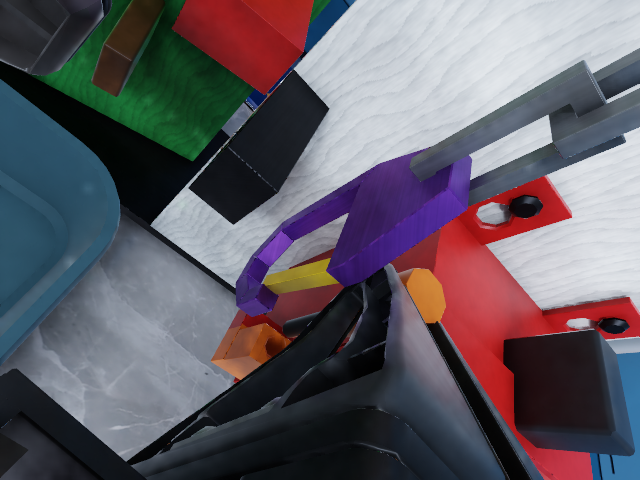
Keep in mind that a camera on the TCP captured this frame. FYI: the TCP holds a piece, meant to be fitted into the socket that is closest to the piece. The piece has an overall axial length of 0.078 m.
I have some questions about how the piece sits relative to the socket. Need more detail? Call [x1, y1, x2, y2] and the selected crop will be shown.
[220, 290, 320, 390]
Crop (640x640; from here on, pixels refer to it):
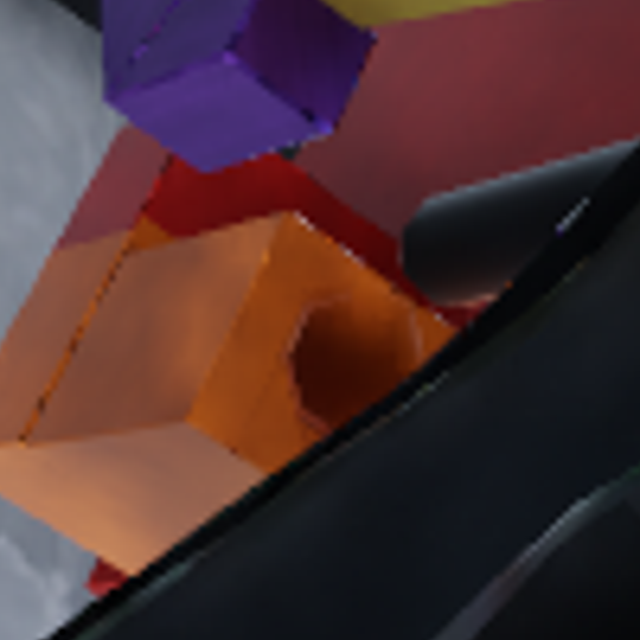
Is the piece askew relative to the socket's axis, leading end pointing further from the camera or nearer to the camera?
Further
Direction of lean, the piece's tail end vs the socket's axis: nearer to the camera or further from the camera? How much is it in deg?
5.9° nearer
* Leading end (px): [419, 258]
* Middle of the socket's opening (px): [355, 362]
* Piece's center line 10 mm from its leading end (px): [496, 239]
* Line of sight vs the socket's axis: 34.3°
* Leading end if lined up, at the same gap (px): [438, 346]
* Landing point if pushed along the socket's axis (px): [338, 278]
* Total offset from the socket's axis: 6 mm
